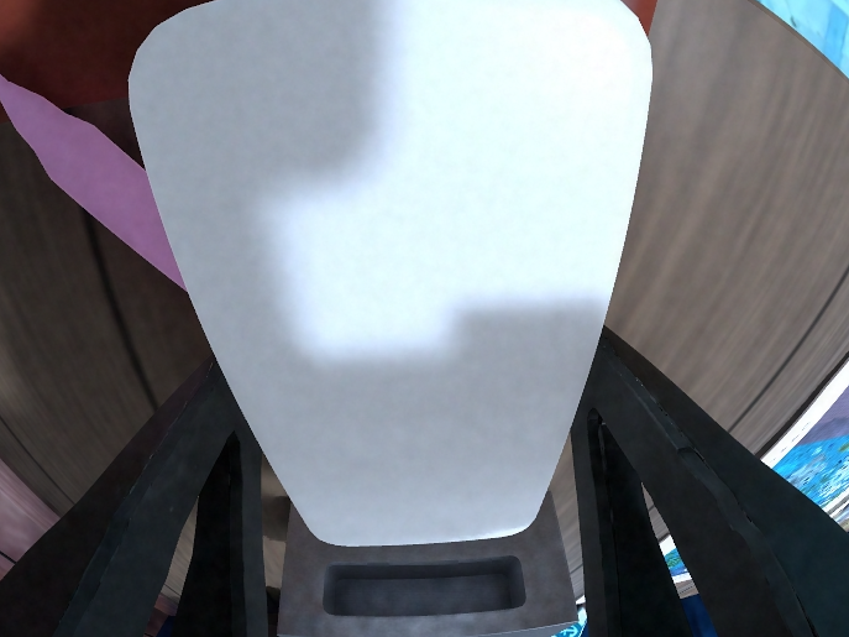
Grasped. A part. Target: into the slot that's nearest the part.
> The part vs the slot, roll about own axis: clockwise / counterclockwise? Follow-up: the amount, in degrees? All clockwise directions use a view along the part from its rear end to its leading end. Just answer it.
0°
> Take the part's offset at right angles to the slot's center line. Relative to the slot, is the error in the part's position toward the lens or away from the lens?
Away from the lens
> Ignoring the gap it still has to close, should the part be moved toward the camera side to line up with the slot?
Yes
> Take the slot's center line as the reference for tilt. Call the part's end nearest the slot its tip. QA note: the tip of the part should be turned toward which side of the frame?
Left
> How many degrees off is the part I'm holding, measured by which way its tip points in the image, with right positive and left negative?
3°
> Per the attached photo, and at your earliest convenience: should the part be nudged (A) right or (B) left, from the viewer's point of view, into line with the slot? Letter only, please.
A
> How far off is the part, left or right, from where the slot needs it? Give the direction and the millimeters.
1.8 mm left
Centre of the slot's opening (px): x=424, y=588
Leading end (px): x=423, y=520
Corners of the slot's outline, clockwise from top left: x=325, y=561, x=519, y=554, x=528, y=606, x=322, y=615
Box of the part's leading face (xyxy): [333, 489, 516, 547]
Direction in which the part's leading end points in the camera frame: [0.03, 0.74, 0.67]
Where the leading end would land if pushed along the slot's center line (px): x=422, y=540
